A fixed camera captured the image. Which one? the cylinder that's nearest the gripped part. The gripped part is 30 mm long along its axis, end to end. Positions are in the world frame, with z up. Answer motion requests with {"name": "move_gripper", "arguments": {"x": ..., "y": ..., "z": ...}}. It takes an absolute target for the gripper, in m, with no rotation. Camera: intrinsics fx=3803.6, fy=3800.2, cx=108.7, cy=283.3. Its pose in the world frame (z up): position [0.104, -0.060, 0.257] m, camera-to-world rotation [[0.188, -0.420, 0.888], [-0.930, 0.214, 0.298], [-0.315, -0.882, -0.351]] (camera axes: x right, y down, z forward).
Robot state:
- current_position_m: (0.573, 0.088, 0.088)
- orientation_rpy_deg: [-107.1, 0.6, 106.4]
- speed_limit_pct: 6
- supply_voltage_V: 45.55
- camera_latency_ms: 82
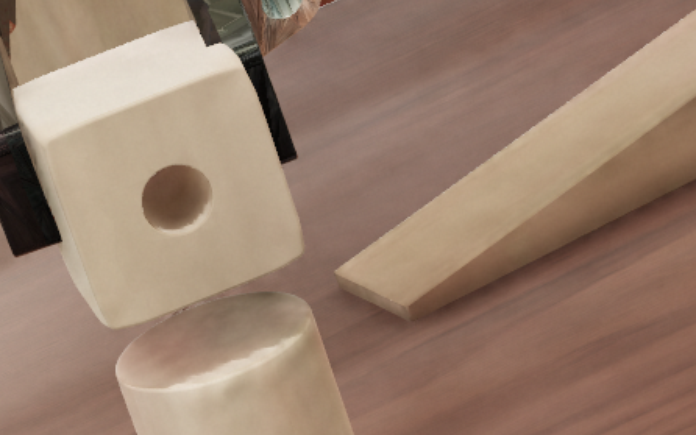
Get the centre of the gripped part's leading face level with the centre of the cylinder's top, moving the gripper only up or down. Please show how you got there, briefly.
Now at (0.573, 0.088, 0.088)
Move by (0.000, 0.000, -0.011)
x: 0.573 + 0.000 = 0.573
y: 0.088 + 0.000 = 0.088
z: 0.088 - 0.011 = 0.077
Answer: {"name": "move_gripper", "arguments": {"x": 0.573, "y": 0.088, "z": 0.077}}
